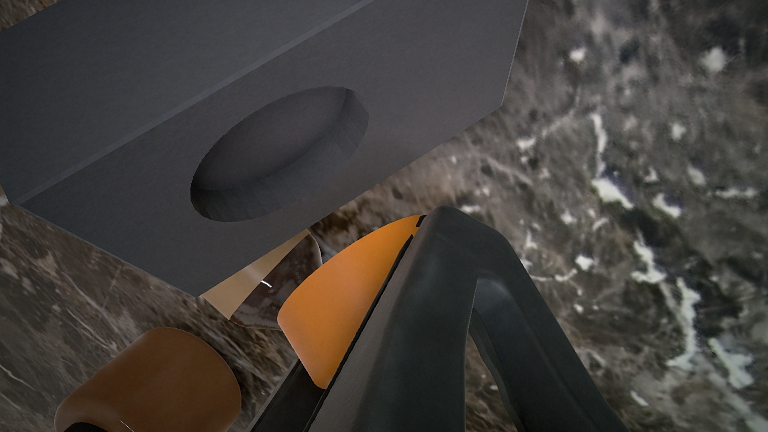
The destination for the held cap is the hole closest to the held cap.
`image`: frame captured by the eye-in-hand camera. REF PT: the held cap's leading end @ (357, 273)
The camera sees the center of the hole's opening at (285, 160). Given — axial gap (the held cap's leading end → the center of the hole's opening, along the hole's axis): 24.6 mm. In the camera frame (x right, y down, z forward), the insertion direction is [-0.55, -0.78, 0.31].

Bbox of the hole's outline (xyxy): [190, 86, 368, 221]
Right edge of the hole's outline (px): (368, 107)
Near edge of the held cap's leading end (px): (342, 250)
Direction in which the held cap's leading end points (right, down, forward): [-0.56, -0.77, 0.31]
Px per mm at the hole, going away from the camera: 2.6
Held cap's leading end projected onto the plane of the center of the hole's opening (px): (290, 170)
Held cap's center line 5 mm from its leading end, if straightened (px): (372, 295)

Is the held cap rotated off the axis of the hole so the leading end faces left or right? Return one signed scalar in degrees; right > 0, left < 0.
-1

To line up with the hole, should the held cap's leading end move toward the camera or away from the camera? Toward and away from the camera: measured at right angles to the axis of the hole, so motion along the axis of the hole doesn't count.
Toward
